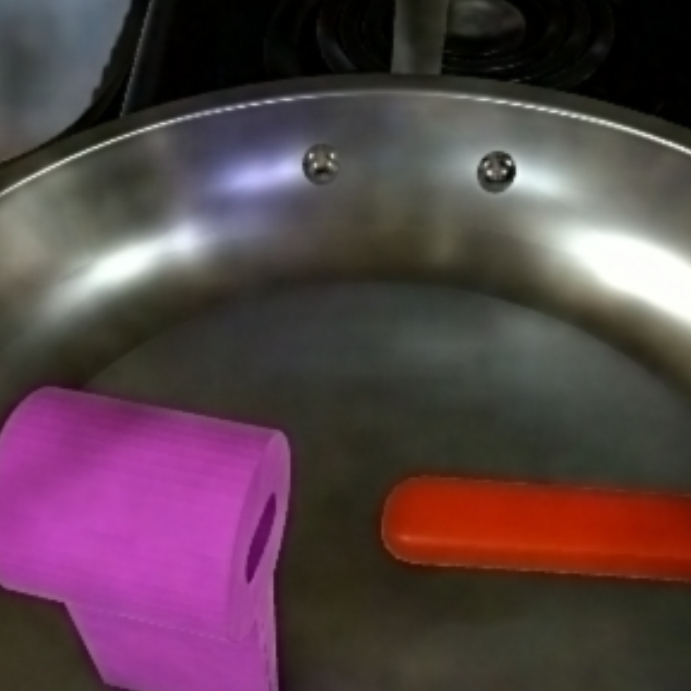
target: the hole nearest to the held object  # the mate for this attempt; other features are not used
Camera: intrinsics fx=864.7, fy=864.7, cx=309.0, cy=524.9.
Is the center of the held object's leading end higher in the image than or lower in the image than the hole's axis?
Higher
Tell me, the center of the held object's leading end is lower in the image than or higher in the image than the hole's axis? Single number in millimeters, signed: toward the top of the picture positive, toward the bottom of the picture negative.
8
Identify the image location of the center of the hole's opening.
[261, 537]
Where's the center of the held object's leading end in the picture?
[385, 516]
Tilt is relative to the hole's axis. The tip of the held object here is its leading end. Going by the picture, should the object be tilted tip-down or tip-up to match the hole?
tip-up
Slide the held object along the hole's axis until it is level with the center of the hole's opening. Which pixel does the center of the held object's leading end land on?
[270, 493]
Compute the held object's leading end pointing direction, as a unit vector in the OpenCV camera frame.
[-0.96, -0.07, 0.27]
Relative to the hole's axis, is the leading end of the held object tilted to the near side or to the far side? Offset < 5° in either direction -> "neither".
Far side
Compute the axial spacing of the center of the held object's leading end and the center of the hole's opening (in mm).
21 mm
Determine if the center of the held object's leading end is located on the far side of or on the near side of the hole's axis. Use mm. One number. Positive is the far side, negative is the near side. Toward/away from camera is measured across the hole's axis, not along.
0
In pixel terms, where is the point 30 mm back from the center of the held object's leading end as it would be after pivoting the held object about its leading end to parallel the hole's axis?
[556, 552]
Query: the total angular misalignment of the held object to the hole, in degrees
9.8°
